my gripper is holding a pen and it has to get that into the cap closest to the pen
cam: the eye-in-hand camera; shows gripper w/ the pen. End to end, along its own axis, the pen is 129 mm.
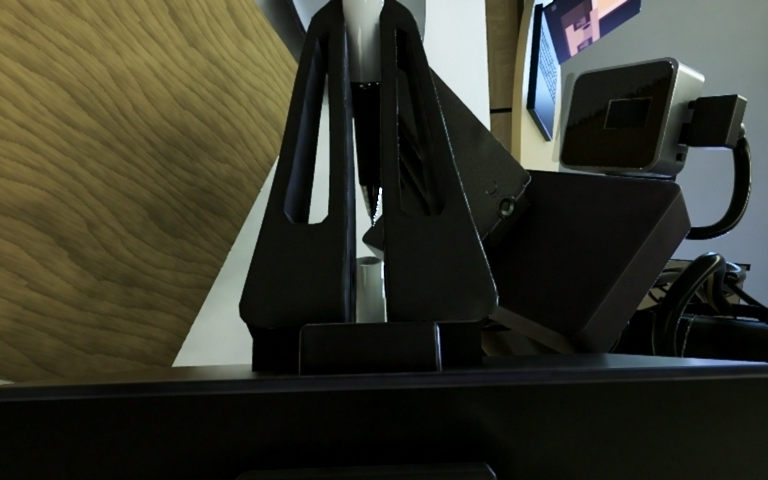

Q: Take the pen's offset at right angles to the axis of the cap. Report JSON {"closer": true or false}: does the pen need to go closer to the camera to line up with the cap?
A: {"closer": false}

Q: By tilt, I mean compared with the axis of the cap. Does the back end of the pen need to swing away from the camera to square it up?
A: Yes

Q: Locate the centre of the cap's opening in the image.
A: (368, 260)

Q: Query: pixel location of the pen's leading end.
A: (372, 227)

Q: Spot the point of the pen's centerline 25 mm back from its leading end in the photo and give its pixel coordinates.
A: (368, 134)

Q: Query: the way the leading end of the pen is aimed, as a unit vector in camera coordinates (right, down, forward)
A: [0.03, 0.91, 0.42]

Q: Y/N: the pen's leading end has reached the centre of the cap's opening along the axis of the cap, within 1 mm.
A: No

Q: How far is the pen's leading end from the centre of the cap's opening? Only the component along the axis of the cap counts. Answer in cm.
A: 1.22 cm

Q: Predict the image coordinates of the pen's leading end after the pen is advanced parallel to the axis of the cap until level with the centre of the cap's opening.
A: (374, 269)
